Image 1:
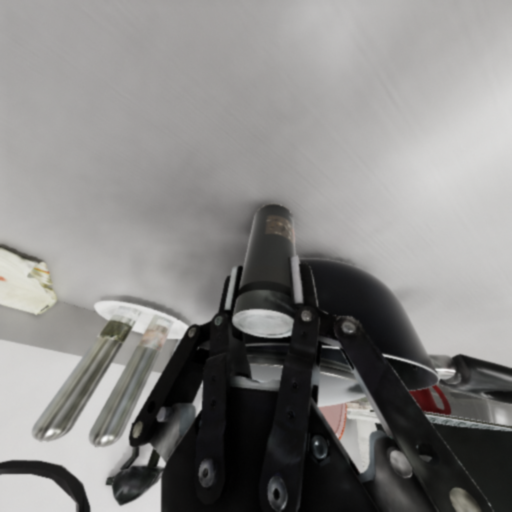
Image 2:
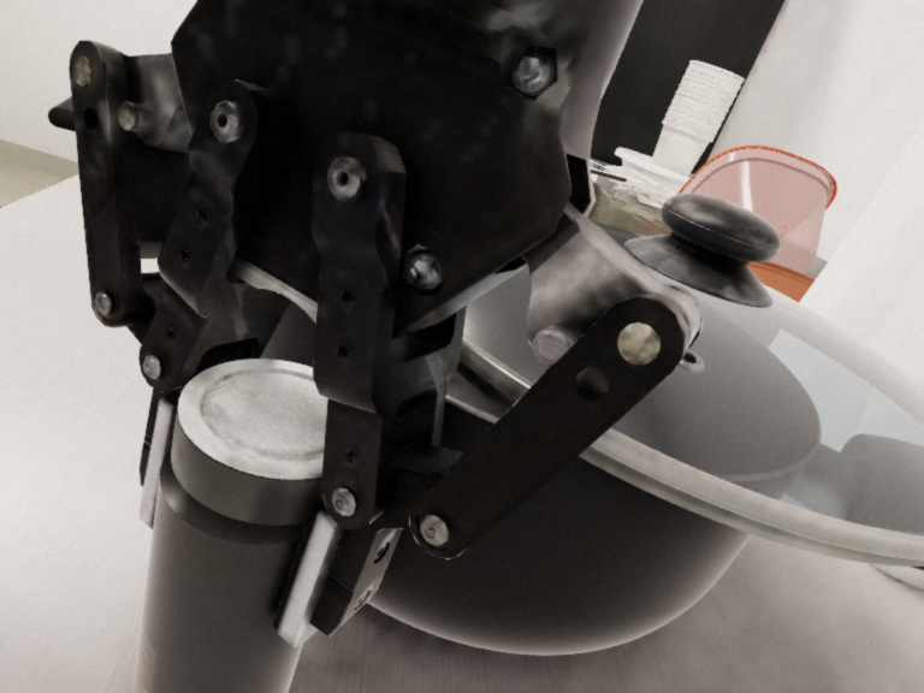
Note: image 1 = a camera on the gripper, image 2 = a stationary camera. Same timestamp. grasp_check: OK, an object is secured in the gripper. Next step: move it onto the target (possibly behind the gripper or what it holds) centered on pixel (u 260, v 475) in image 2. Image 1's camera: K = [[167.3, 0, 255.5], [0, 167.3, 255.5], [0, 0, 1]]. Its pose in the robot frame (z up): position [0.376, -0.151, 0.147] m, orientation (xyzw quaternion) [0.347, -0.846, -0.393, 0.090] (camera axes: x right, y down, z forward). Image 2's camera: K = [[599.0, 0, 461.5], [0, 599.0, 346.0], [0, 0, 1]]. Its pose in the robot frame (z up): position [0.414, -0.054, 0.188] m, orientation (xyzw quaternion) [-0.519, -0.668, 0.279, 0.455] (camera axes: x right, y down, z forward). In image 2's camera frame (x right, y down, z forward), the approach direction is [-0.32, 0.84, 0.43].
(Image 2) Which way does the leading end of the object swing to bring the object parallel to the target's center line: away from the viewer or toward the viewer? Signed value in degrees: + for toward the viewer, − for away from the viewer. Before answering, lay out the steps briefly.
If it were straight, the object would be seen about 50° from end-on
It's seen about 50° from end-on
Its back end leans 50 - 50 = 0°
Answer: 0
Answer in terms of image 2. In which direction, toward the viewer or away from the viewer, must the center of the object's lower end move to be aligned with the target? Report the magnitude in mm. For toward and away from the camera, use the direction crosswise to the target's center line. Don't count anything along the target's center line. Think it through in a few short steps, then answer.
Image 2: leading end at [272, 456], target at [260, 475]
Image 1: leading end at [266, 306], target at [267, 298]
Let g be the gap along the axis, d the offset away from image 2's camera, and s the offset to the right in image 2
s ≈ 1.7 mm
In image 2 it looks 4.4 mm out along the axis: 0.74 g + 0.67 d - 0.01 s = 4.4
In image 1 it looks -0.1 mm across the axis (right is positive): 0.85 d - 0.52 s = -0.1
Solving: g = 5.1 mm, d = 0.9 mm
Answer: toward, 0.9 mm
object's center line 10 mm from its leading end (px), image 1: [264, 321]
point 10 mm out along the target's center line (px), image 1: [265, 312]
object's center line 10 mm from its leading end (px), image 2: [280, 421]
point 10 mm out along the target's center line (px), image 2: [268, 440]
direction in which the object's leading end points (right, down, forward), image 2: [-0.32, 0.84, 0.43]
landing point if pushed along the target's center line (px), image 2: [268, 473]
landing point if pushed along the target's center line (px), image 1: [266, 299]
